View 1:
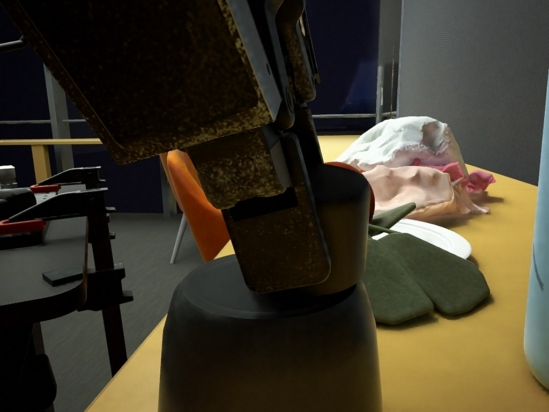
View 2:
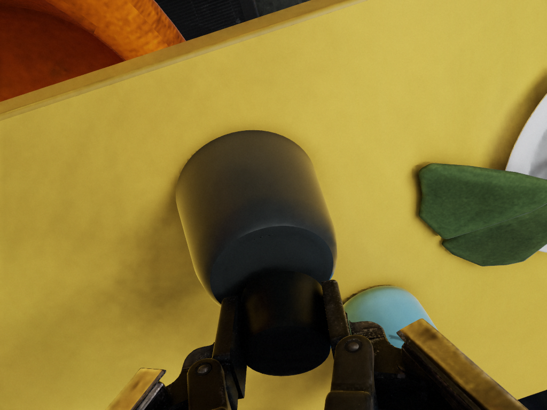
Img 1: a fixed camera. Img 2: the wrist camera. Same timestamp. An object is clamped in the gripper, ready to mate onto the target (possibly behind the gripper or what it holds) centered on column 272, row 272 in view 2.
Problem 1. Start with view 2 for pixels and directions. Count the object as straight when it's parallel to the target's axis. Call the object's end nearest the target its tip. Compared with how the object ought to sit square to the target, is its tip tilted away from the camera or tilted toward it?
Toward it

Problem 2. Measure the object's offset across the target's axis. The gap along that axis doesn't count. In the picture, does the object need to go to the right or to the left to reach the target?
It needs to go to the left.

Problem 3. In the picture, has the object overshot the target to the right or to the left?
It has overshot to the right.

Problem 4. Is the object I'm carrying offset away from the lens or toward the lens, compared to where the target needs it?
It's offset away from the lens.

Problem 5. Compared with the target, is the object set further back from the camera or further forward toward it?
Further back

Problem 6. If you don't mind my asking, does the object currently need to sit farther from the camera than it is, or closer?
closer

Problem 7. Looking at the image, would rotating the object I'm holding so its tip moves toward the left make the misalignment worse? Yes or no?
No

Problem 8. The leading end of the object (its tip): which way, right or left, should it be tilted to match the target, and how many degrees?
Left, 9°

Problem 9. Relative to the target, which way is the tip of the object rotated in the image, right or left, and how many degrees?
Right, 9 degrees
